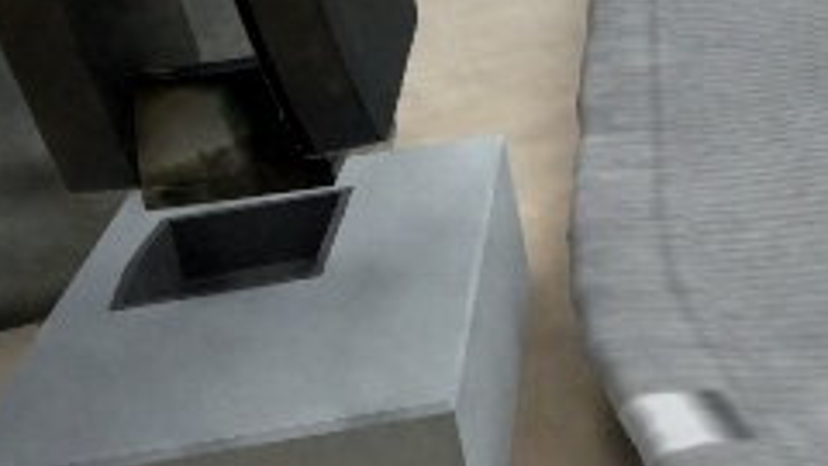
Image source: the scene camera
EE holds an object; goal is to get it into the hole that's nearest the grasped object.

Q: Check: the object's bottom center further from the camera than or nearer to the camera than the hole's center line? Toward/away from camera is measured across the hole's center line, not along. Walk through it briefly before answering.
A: Bottom at (259, 161), hole at (233, 246)
Gap along the axis ≈ 12.7 mm
Pushed straight in, it lands at (289, 287)
Its miss has a component of 53.5 px nearer to the camera
Scale that way ≈ 3.51 px/mm
Offset = 53.5 / 3.51 = 15.2 mm
Answer: Nearer
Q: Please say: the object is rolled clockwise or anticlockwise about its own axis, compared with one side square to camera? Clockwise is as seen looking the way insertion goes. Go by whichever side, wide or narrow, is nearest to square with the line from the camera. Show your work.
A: Across its bottom, its midline runs from (164, 173) to (354, 148)
Square to the camera, that would run from (161, 181) to (355, 140)
So it's rolled about 15° clockwise
Answer: Clockwise
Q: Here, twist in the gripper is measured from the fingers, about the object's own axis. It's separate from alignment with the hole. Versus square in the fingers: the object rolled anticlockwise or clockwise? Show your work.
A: Across its bottom, its midline runs from (164, 173) to (354, 148)
Square in the fingers, that would run from (168, 170) to (352, 151)
So it's rolled about 6° anticlockwise
Answer: Anticlockwise
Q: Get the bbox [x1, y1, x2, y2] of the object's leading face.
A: [134, 113, 372, 214]
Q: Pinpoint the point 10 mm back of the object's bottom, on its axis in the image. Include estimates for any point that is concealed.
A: (238, 58)
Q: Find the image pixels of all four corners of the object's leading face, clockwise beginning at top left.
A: (192, 137), (372, 113), (335, 188), (134, 214)
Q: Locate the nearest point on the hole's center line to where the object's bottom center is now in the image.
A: (204, 127)
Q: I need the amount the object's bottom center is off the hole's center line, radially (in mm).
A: 15.8 mm
